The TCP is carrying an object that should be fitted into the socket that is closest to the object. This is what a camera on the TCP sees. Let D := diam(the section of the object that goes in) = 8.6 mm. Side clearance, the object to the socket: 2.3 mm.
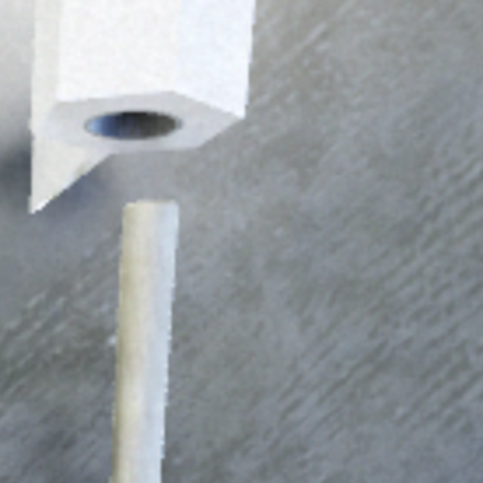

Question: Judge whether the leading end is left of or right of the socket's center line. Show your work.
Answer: Leading end at (150, 202), socket at (132, 125)
Gap along the axis ≈ 10.2 mm
Pushed straight in, it lands at (155, 134)
Its miss has a component of 23.5 px right
Scale that way ≈ 6.56 px/mm
Offset = 23.5 / 6.56 = 3.6 mm
Answer: Right

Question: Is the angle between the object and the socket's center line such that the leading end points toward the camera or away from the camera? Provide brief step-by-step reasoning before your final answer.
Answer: If it were straight, the object would be seen about 78° from end-on
It's seen about 87° from end-on
Its back end leans 87 - 78 = 9° away from the camera, so its leading end points toward the camera
Answer: Toward
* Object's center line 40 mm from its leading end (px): (136, 450)
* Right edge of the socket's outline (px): (176, 124)
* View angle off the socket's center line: 74°
